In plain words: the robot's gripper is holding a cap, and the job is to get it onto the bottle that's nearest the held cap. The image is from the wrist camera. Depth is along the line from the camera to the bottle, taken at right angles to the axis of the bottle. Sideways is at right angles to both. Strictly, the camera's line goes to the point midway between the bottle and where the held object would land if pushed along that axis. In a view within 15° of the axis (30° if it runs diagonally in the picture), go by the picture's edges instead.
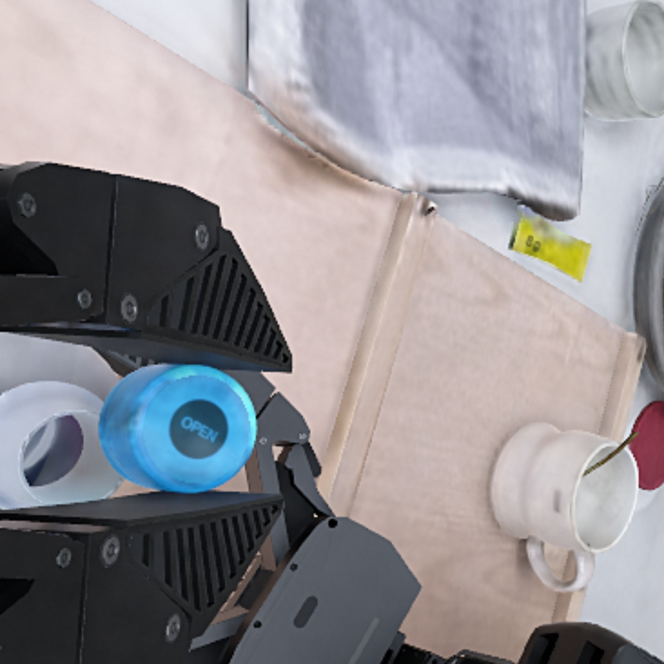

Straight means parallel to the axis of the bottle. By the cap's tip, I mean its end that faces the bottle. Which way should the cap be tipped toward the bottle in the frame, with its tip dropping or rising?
rising

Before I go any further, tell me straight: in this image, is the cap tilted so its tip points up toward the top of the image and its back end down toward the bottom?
No

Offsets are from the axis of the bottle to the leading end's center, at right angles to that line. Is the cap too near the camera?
No

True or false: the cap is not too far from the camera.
False

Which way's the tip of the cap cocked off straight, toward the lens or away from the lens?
Away

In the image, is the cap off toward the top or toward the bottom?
Top

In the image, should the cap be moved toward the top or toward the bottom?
Bottom

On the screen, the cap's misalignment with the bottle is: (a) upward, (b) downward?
(a) upward
